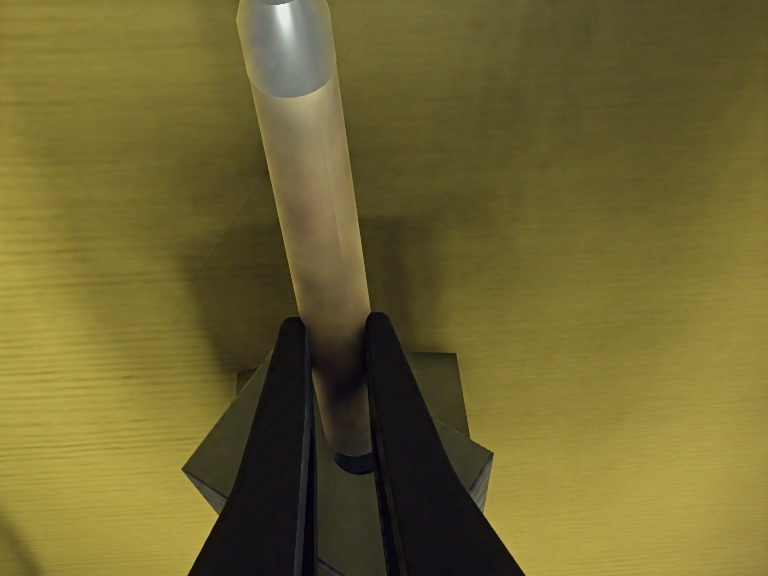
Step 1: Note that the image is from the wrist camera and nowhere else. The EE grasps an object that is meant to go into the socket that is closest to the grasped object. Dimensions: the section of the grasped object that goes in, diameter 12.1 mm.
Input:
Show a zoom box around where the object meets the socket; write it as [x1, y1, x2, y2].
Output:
[210, 300, 460, 550]
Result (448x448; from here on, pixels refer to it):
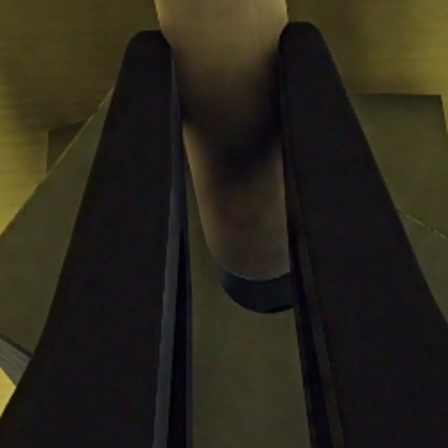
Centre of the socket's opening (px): (269, 261)
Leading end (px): (261, 233)
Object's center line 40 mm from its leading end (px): (233, 66)
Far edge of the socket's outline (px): (258, 212)
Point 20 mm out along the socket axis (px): (256, 199)
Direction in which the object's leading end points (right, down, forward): [0.03, 0.51, 0.86]
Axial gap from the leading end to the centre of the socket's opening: 16.0 mm
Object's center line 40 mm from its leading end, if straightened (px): (224, 73)
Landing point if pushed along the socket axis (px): (272, 281)
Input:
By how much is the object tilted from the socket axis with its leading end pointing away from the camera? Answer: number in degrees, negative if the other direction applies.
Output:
-0.7
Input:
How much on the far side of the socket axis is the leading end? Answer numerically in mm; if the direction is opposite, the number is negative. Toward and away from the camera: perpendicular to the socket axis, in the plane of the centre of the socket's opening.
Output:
-2.5
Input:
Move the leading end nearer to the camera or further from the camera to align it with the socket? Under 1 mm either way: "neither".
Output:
Further
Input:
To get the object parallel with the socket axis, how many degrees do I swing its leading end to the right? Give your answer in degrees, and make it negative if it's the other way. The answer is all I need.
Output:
+1.3
